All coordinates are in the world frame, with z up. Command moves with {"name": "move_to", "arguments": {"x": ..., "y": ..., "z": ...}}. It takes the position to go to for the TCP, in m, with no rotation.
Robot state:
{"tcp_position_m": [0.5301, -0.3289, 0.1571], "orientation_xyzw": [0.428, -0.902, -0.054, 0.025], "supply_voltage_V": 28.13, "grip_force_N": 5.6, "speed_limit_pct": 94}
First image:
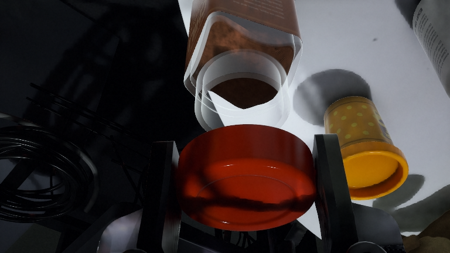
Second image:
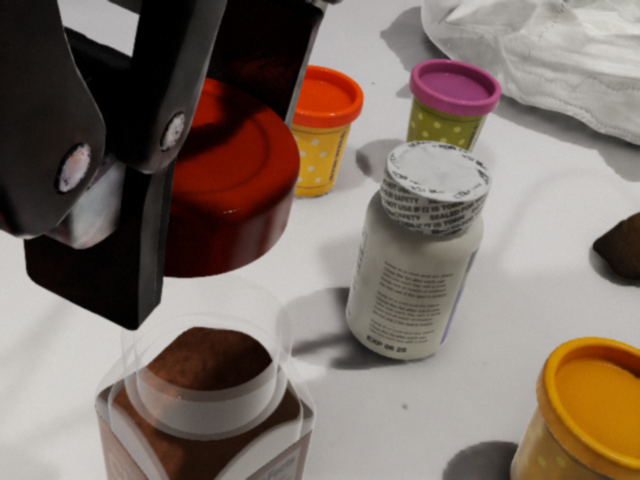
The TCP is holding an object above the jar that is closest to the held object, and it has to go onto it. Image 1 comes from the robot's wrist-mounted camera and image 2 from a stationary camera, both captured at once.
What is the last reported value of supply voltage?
28.13 V

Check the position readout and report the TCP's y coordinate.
-0.3289

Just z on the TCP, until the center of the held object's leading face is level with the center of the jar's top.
{"name": "move_to", "arguments": {"x": 0.5301, "y": -0.3289, "z": 0.1220}}
